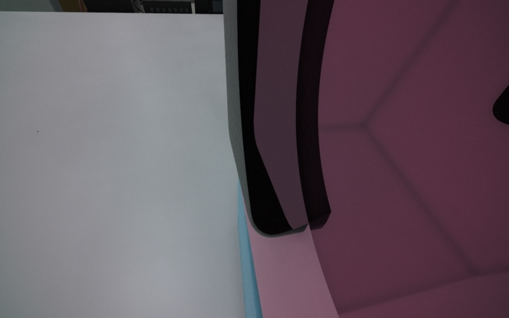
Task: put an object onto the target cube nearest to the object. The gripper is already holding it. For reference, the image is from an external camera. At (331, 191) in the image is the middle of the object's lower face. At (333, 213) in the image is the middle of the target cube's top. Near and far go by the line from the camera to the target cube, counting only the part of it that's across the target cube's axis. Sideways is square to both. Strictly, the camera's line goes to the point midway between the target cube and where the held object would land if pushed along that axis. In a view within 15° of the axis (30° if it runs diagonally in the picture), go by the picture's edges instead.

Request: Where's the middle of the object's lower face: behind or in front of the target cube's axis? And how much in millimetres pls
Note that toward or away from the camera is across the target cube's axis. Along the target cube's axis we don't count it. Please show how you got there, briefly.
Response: Leading end at (331, 191), target cube at (333, 213)
Gap along the axis ≈ 5.7 mm
Pushed straight on, it lands at (326, 200)
Its miss has a component of 6.5 px away from the viewer
Scale that way ≈ 2.24 px/mm
Offset = 6.5 / 2.24 = 2.9 mm
=> behind, 2.9 mm

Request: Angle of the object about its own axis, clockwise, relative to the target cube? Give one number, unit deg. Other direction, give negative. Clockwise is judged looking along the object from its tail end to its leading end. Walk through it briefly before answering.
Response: Across its leading end, its midline runs from (301, 128) to (384, 301)
Matched to the target cube, that would run from (305, 128) to (377, 303)
So it's rolled about 4° anticlockwise
=> -4

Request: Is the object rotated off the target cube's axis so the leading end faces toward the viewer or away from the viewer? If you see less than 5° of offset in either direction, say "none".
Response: none

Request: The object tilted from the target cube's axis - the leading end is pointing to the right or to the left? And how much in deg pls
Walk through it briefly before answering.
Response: Leading end at (331, 191)
50 mm back along its center line: (488, 14)
If it were straight, that would be at (447, 3)
The difference has a component of 44.6 px to the right
At about 8.54 px/mm, that's 44.6 / 8.54 = 5.2 mm
Its tail end leans asin(5.2 / 50) = 6° that way, so its leading end points to the left
=> left, 6°
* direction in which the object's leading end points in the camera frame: [-0.11, 0.61, 0.78]
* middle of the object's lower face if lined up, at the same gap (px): (339, 204)
